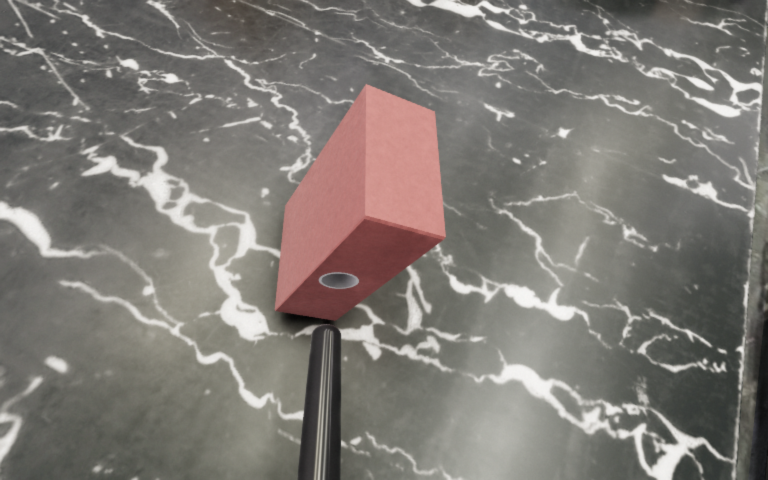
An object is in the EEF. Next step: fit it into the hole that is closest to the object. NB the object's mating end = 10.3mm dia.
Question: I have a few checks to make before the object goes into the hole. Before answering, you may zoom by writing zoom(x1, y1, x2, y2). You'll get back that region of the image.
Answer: zoom(170, 200, 420, 450)
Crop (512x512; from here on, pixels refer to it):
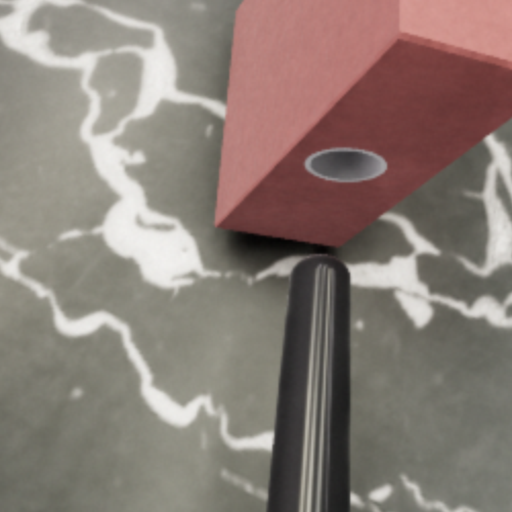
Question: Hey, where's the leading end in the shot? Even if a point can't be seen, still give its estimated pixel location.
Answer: (321, 258)
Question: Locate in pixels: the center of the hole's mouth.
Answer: (346, 165)
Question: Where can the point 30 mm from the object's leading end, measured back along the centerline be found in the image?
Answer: (311, 467)
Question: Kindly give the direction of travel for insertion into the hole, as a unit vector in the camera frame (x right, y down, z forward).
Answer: [-0.01, -0.88, 0.48]
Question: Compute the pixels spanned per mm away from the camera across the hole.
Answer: 2.6
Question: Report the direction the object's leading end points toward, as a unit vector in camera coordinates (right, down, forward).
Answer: [-0.03, -0.81, 0.59]
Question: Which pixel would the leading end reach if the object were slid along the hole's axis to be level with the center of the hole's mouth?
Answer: (325, 170)
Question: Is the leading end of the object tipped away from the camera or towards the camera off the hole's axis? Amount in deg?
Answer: Away, 7 deg
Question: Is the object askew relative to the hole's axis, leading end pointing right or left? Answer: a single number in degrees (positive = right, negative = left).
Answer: 0
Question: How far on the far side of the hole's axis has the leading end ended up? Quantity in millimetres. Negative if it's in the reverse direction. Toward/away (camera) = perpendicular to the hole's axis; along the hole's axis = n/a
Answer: 2
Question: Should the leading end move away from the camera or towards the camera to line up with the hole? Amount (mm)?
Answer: Towards, 2 mm
